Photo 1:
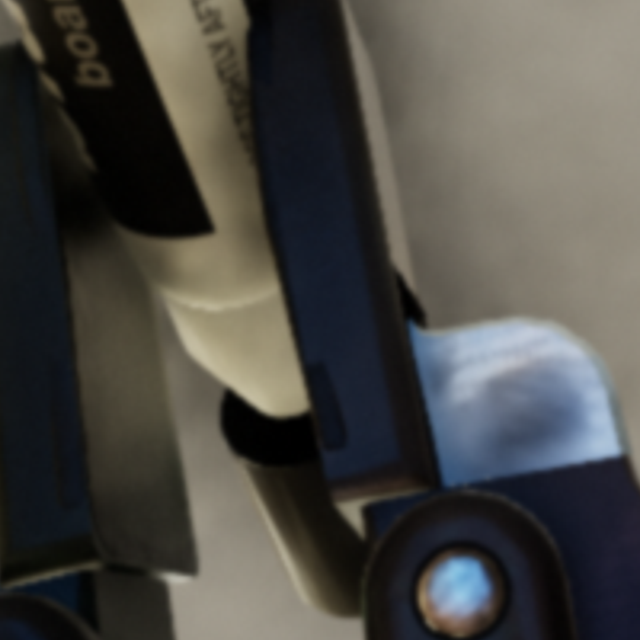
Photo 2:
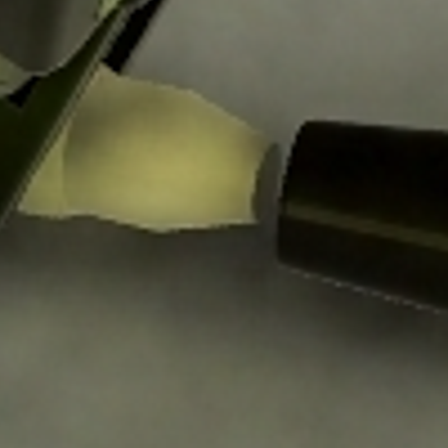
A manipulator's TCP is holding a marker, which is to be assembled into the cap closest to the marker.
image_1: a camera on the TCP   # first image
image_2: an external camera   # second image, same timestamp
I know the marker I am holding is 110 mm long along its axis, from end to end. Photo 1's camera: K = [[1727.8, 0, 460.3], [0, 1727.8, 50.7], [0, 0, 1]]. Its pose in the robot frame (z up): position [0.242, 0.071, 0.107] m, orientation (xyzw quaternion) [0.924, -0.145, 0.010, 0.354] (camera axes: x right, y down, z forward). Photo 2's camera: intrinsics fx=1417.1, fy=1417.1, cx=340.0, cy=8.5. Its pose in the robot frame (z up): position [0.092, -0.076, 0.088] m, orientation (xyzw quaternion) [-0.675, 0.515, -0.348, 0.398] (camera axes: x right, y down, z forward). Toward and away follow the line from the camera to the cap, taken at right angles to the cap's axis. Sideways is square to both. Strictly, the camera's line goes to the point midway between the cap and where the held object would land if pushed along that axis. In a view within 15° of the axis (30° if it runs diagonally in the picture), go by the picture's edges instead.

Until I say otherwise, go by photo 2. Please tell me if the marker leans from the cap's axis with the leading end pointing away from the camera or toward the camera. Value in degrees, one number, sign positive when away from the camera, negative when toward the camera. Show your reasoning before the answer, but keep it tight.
Leading end at [267, 182]
20 mm back along its center line: [85, 140]
If it were straight, that would be at [77, 148]
The difference has a component of 5.0 px away from the camera
At about 3.34 px/mm, that's 5.0 / 3.34 = 1.5 mm
Its rear end leans asin(1.5 / 20) = 4° that way, so its leading end points toward the camera
So: -4

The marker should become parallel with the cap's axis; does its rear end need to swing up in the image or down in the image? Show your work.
Leading end at [267, 182]
20 mm back along its center line: [85, 140]
If it were straight, that would be at [77, 148]
The difference has a component of 9.6 px up in the image
At about 9.86 px/mm, that's 9.6 / 9.86 = 1.0 mm
Its rear end leans asin(1.0 / 20) = 3° that way, so its leading end points down in the image
So: Down
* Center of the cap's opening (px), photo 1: [298, 399]
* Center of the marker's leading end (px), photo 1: [291, 378]
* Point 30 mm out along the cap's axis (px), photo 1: [174, 178]
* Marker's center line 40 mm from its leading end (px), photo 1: [160, 46]
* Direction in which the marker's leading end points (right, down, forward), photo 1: [0.17, 0.73, 0.66]
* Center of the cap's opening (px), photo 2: [299, 194]
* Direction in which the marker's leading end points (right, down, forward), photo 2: [0.95, 0.18, -0.26]
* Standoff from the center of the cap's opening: 3.4 mm
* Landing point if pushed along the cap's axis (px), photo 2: [300, 188]
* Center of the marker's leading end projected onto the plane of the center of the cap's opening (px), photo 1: [303, 401]

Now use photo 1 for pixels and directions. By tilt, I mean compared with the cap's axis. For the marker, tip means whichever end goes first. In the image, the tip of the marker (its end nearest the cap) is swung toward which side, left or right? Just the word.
left

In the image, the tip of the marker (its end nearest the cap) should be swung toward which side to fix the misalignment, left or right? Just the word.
right
